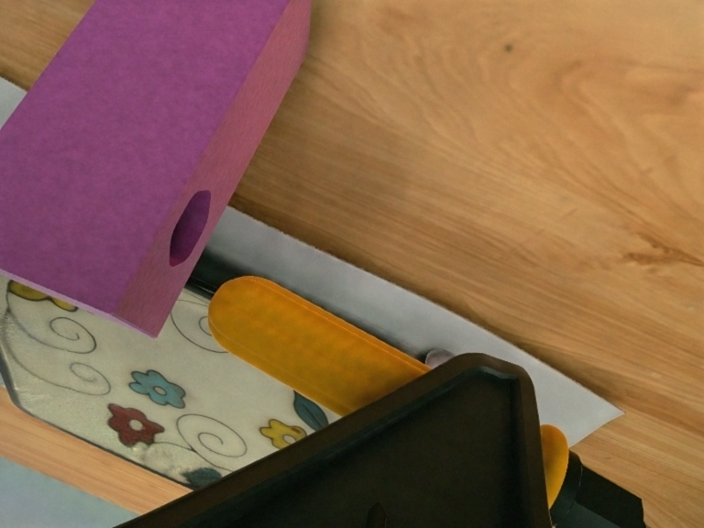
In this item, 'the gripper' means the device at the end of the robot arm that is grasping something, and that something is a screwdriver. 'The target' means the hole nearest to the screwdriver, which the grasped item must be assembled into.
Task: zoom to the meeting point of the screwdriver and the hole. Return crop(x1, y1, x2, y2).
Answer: crop(20, 100, 440, 520)
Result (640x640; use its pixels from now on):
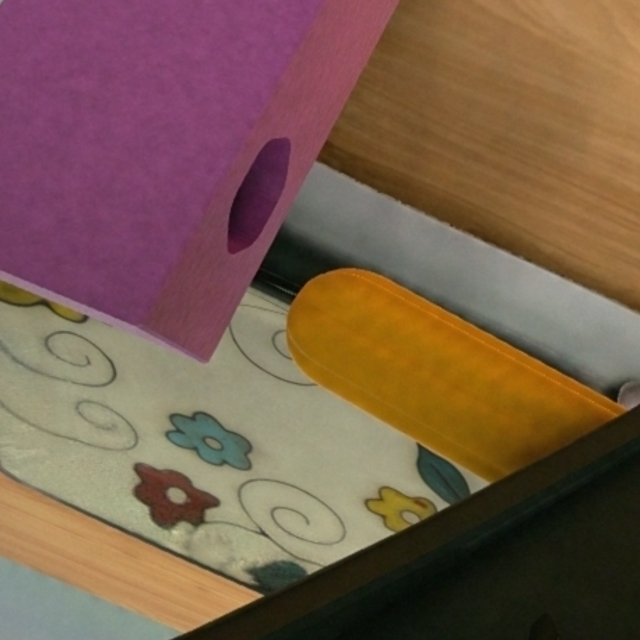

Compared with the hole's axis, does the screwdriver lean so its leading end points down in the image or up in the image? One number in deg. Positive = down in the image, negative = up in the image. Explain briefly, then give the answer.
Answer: Leading end at [299, 301]
30 mm back along its center line: [490, 407]
If it were straight, that would be at [500, 384]
The difference has a component of 22.7 px down in the image
At about 7.51 px/mm, that's 22.7 / 7.51 = 3.0 mm
Its tail end leans asin(3.0 / 30) = 6° that way, so its leading end points up in the image
Final answer: -6

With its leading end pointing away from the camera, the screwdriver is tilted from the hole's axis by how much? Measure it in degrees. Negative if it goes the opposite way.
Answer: 8

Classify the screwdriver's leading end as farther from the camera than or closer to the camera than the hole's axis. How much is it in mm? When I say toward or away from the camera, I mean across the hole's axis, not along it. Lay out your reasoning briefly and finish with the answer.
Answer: Leading end at [299, 301], hole at [260, 195]
Gap along the axis ≈ 12.2 mm
Pushed straight in, it lands at [217, 266]
Its miss has a component of 8.9 px closer to the camera
Scale that way ≈ 2.32 px/mm
Offset = 8.9 / 2.32 = 3.8 mm
Final answer: Closer, 3.8 mm

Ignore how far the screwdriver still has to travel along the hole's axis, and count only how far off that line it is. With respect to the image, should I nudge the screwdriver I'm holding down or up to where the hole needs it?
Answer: up

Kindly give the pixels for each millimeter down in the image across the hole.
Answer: 6.9

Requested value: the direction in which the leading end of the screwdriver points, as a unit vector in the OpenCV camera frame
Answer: [-0.88, -0.46, 0.14]

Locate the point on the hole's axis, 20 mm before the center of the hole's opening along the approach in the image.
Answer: [388, 248]

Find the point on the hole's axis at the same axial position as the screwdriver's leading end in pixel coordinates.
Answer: [338, 228]
